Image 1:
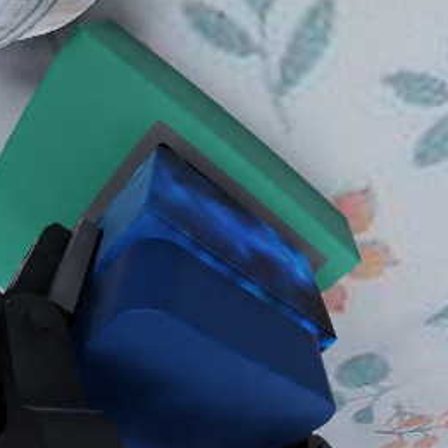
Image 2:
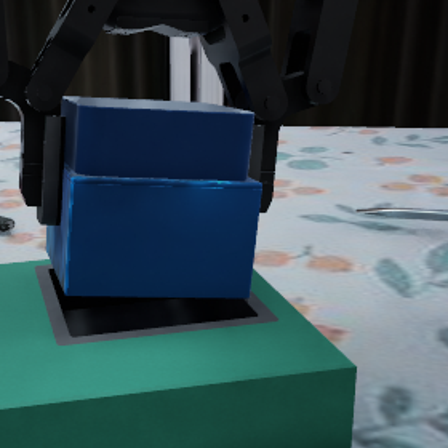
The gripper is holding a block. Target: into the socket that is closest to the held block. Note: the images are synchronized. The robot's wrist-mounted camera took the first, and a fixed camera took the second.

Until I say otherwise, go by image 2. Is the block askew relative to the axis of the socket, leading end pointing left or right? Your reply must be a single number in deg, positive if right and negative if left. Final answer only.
-6

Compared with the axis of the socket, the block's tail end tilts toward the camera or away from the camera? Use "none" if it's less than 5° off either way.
Away

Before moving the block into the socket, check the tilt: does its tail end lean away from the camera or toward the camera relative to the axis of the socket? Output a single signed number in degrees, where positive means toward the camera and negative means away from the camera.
-6

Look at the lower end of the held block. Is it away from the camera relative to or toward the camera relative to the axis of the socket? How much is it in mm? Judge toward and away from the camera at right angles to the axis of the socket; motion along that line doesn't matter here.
Away, 2.0 mm

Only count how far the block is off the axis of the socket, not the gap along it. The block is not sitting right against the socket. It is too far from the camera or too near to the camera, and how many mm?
Too far from the camera, by 2.0 mm.
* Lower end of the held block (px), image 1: (176, 268)
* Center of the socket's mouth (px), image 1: (178, 263)
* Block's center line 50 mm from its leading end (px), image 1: (170, 392)
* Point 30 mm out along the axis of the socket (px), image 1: (161, 321)
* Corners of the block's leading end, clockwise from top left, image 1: (159, 143), (308, 256), (189, 355), (52, 275)
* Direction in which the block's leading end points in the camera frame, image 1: [0.04, -0.44, 0.90]
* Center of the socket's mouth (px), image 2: (143, 290)
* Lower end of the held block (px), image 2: (138, 271)
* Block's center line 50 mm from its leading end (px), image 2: (149, 134)
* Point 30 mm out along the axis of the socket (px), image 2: (141, 212)
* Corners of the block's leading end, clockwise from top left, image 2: (45, 248), (196, 252), (251, 298), (65, 296)
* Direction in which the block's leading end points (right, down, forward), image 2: [-0.05, 0.97, 0.23]
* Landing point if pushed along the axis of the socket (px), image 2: (138, 288)
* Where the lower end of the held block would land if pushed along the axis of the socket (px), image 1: (180, 257)

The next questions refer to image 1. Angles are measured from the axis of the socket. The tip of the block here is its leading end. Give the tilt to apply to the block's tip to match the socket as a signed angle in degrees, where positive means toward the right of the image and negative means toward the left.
+9°

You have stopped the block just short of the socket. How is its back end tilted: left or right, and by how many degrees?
Right, 9°
